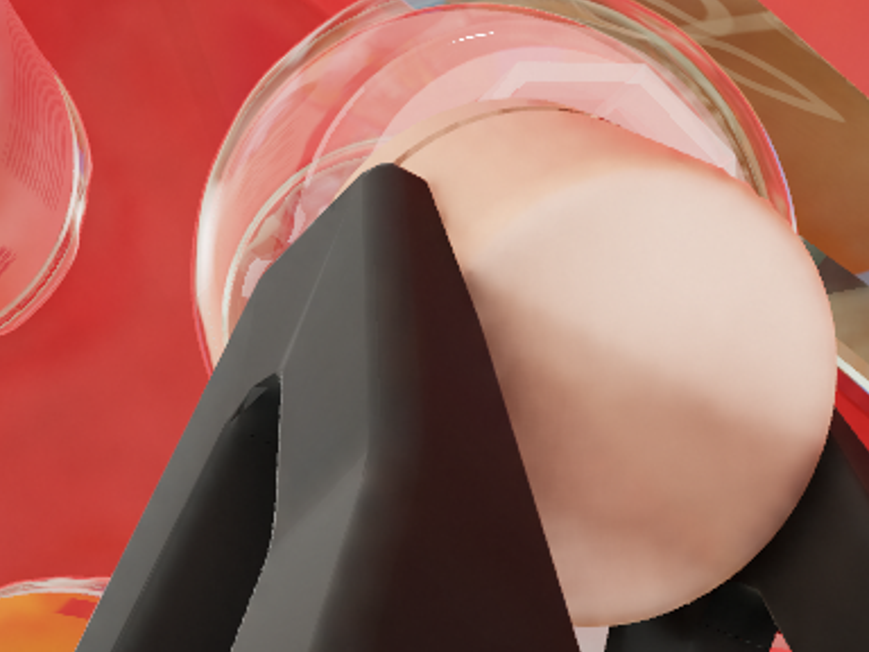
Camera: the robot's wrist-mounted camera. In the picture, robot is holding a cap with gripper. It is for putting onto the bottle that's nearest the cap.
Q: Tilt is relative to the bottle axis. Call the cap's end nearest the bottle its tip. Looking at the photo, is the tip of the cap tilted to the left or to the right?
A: To the left.
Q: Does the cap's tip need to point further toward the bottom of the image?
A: Yes
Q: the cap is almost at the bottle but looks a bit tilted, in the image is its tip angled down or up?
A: its tip is angled up.
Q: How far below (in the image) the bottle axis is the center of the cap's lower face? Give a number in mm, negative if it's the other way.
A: 7.4
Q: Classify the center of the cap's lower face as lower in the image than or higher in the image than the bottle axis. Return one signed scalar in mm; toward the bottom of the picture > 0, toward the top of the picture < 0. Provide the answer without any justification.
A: 7.4
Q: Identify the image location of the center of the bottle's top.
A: (582, 217)
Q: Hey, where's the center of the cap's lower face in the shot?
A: (502, 315)
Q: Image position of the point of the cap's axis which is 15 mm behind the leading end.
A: (595, 376)
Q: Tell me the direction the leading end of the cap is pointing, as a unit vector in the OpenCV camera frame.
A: [-0.36, -0.17, 0.92]
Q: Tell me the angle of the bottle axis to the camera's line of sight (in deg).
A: 10.4
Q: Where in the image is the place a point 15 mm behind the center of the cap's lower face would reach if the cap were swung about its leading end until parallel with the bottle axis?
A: (530, 303)
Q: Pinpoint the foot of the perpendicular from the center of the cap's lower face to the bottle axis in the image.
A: (600, 206)
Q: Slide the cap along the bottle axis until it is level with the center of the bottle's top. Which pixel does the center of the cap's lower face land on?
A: (489, 320)
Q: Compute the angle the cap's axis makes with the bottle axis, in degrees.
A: 23.4
